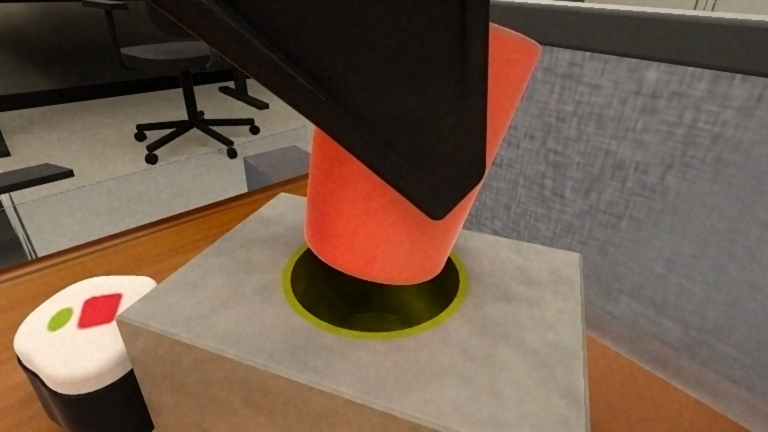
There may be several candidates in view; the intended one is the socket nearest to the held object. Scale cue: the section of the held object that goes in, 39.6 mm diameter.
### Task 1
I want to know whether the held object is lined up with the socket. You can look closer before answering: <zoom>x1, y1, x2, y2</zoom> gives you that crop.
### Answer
<zoom>170, 110, 480, 420</zoom>
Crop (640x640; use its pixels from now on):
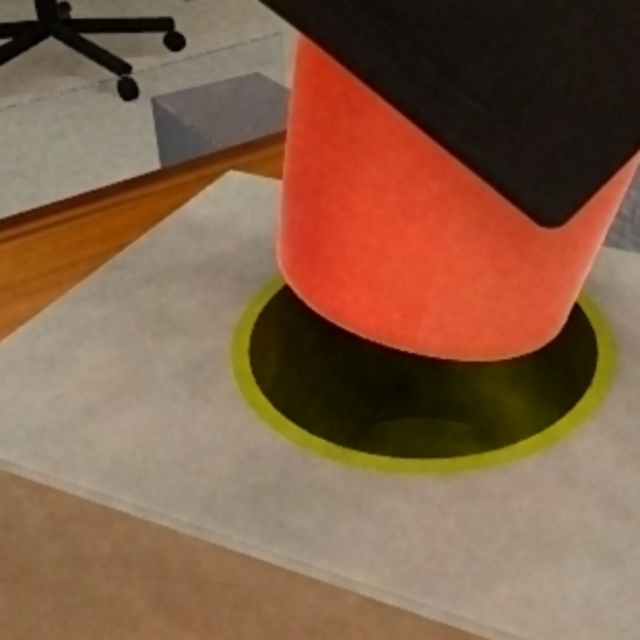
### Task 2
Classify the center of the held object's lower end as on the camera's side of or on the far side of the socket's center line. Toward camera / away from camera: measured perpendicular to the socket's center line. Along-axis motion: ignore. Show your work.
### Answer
Lower end at [418, 296], socket at [423, 333]
Gap along the axis ≈ 4.0 mm
Pushed straight in, it lands at [417, 324]
Its miss has a component of 8.4 px away from the camera
Scale that way ≈ 5.13 px/mm
Offset = 8.4 / 5.13 = 1.6 mm
Answer: Far side
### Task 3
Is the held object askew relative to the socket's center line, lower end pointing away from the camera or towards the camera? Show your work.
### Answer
If it were straight, the held object would be seen about 56° from end-on
It's seen about 67° from end-on
Its upper end leans 67 - 56 = 11° away from the camera, so its lower end points towards the camera
Answer: Towards
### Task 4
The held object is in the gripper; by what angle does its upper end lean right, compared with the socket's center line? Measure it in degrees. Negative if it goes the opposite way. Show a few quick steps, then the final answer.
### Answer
Lower end at [418, 296]
10 mm back along its center line: [438, 216]
If it were straight, that would be at [419, 220]
The difference has a component of 19.3 px right
At about 9.04 px/mm, that's 19.3 / 9.04 = 2.1 mm
Its upper end leans asin(2.1 / 10) = 12° that way, so its lower end points left
Answer: 12
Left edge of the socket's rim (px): [248, 330]
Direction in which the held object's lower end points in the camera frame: [-0.24, 0.92, 0.31]
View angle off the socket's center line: 53 degrees
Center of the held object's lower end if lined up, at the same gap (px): [423, 304]
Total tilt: 16 degrees
